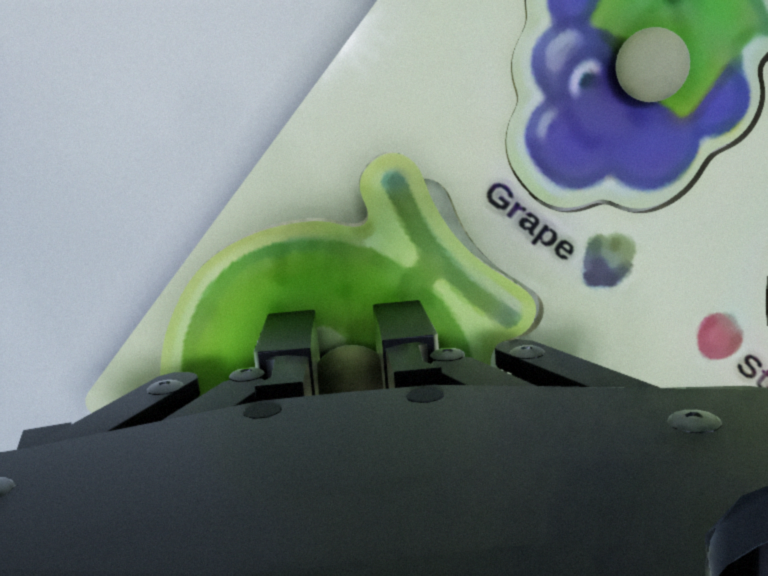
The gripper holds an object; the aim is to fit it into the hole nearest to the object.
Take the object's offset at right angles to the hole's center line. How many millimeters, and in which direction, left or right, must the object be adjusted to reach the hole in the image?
8.3 mm, right
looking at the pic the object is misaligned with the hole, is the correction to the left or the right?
to the right
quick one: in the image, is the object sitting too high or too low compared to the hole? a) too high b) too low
a
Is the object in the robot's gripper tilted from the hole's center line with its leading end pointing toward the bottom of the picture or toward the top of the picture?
Up
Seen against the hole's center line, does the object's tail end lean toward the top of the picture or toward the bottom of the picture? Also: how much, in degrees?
Down, 2 deg
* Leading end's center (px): (349, 345)
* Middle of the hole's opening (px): (388, 345)
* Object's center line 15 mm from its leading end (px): (351, 372)
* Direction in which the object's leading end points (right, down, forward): [-0.06, -0.20, 0.98]
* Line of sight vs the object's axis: 16 deg
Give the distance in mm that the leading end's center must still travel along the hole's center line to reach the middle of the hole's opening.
Unclear when looking along the axis: about 19 to 36 mm. A side view would help.
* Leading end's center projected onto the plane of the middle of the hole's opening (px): (345, 313)
